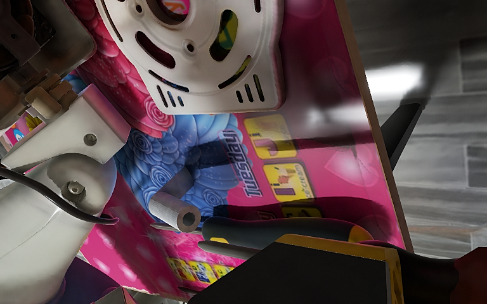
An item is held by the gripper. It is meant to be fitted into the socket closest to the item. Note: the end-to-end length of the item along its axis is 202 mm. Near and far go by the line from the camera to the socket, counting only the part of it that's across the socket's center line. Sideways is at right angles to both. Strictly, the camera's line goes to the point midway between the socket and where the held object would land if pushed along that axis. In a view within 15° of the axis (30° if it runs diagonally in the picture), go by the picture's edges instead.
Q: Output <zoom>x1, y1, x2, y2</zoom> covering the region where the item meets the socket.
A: <zoom>140, 190, 240, 290</zoom>
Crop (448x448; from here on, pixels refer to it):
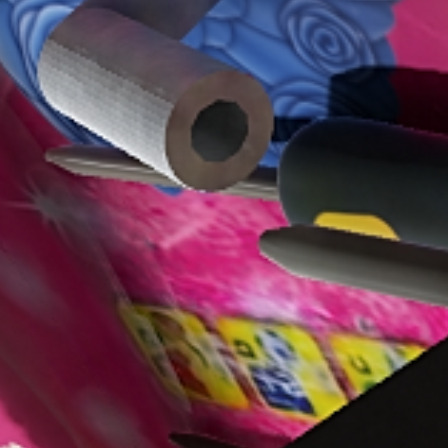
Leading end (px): x=266, y=242
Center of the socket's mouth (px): x=220, y=131
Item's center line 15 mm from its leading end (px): x=356, y=260
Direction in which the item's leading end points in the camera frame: [-0.77, 0.01, 0.63]
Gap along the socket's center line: 18.7 mm
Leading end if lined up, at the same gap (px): x=295, y=171
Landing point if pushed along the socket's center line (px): x=192, y=197

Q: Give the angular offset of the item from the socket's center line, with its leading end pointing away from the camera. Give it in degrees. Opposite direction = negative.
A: -7

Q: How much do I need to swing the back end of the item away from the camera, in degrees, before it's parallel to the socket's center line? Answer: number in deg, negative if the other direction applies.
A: -7

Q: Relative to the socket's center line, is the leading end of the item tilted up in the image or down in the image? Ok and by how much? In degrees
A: 13° down

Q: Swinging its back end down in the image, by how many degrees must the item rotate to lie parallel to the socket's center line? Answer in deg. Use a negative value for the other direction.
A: 13

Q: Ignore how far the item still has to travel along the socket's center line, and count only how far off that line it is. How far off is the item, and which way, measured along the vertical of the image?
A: 9.1 mm toward the bottom

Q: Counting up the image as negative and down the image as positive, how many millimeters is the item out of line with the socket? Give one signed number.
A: +9.1 mm
